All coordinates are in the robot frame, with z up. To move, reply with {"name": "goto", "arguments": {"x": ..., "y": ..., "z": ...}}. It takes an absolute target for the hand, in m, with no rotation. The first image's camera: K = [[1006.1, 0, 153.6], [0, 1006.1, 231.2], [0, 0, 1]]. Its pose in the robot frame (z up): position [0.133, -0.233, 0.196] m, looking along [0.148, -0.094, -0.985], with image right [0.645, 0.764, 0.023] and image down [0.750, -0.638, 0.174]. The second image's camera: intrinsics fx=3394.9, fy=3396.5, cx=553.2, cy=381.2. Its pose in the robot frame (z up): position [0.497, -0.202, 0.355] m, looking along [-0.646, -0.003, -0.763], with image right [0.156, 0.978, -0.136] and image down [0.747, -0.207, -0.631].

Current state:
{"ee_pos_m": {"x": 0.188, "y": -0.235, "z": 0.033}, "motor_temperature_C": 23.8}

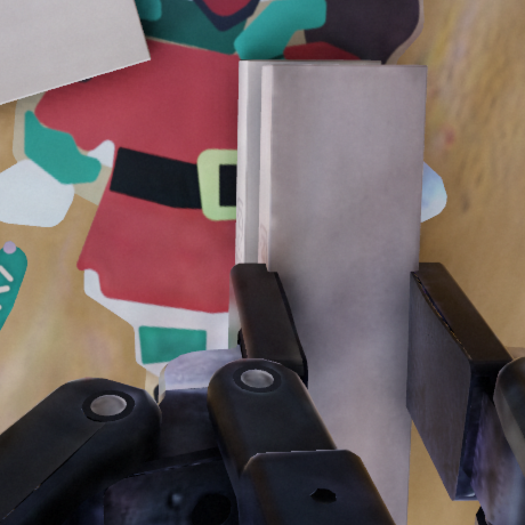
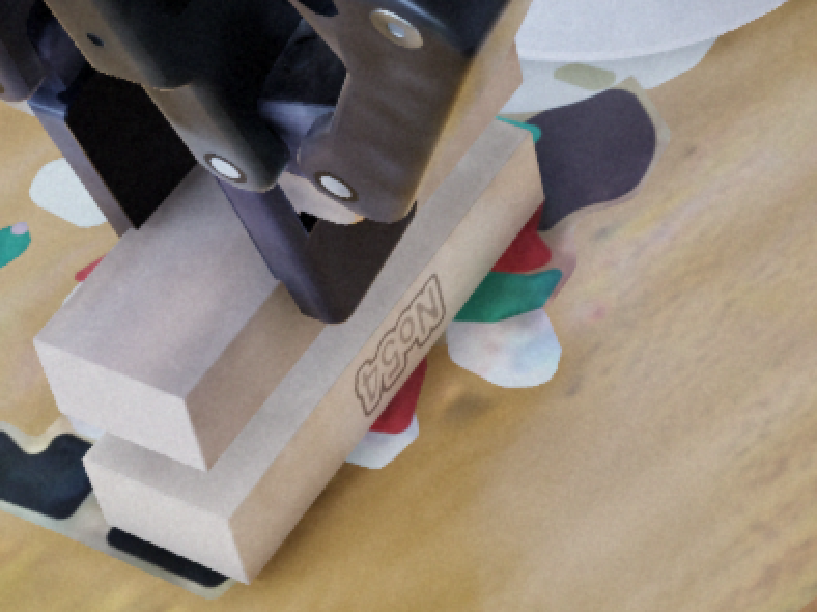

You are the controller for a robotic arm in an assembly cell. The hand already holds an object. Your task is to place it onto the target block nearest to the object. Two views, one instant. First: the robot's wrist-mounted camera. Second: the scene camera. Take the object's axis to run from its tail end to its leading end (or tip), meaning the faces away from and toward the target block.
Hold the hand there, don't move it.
{"name": "goto", "arguments": {"x": 0.188, "y": -0.235, "z": 0.033}}
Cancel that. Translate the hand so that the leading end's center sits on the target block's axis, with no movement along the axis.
{"name": "goto", "arguments": {"x": 0.186, "y": -0.235, "z": 0.033}}
